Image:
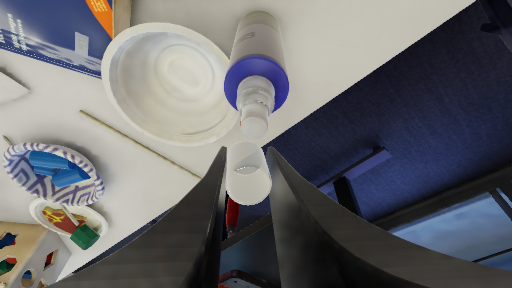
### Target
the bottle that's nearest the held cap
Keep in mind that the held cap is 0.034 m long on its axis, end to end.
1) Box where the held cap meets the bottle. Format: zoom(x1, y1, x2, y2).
zoom(140, 50, 310, 220)
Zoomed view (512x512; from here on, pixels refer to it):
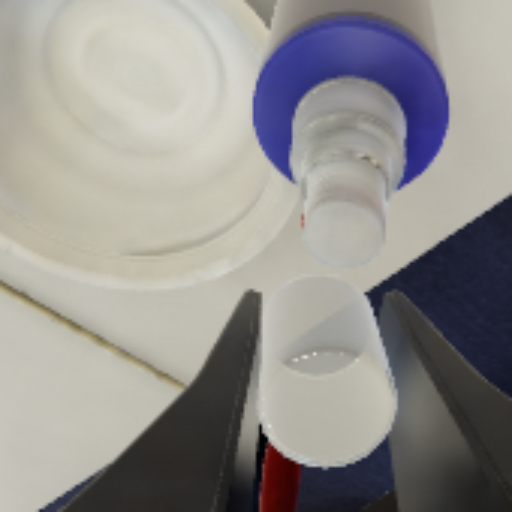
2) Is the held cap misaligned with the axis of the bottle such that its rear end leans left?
no
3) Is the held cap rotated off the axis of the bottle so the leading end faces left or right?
left
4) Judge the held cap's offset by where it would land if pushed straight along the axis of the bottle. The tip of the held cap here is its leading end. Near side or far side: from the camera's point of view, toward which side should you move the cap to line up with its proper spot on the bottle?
Near side
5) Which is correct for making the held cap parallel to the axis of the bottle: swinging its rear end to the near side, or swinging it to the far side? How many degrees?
22° to the far side
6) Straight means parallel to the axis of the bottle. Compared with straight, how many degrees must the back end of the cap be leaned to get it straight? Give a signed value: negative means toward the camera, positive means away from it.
+22°
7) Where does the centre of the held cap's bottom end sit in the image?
[318, 326]
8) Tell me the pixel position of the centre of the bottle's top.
[343, 237]
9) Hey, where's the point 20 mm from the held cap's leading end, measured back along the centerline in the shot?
[323, 370]
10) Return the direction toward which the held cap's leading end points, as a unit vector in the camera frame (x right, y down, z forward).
[-0.08, -0.32, 0.94]
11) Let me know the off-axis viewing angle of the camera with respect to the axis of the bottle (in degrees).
37
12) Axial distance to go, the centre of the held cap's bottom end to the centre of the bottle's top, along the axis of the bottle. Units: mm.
18.1 mm
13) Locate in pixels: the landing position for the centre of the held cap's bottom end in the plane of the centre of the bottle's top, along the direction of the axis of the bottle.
[322, 268]
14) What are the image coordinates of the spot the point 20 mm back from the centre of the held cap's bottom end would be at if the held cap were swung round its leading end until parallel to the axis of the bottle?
[312, 405]
